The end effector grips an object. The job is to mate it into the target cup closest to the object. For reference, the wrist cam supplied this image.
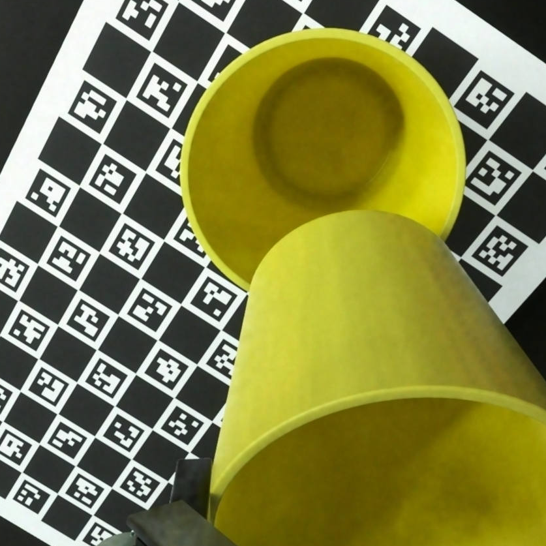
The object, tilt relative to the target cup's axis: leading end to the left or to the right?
left
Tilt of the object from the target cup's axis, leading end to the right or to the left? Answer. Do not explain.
left
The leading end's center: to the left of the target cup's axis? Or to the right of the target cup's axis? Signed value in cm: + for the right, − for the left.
1.21
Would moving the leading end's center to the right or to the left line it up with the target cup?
left
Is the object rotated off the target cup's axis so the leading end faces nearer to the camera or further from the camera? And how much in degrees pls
nearer, 14°
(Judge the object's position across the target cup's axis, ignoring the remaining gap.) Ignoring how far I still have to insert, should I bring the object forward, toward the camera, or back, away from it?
I should bring it forward.
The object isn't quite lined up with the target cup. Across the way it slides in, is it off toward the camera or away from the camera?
away
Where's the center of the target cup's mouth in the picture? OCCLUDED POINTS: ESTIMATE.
(318, 180)
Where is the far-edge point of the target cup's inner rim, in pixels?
(309, 304)
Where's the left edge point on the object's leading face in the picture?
(249, 299)
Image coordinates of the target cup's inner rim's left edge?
(187, 172)
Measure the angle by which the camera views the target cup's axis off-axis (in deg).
12°
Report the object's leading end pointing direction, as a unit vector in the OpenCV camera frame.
[0.02, -0.61, 0.79]
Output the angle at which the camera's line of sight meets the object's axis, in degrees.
36°
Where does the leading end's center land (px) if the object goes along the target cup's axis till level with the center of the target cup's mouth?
(352, 287)
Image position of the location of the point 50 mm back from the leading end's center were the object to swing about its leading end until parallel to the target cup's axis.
(351, 380)
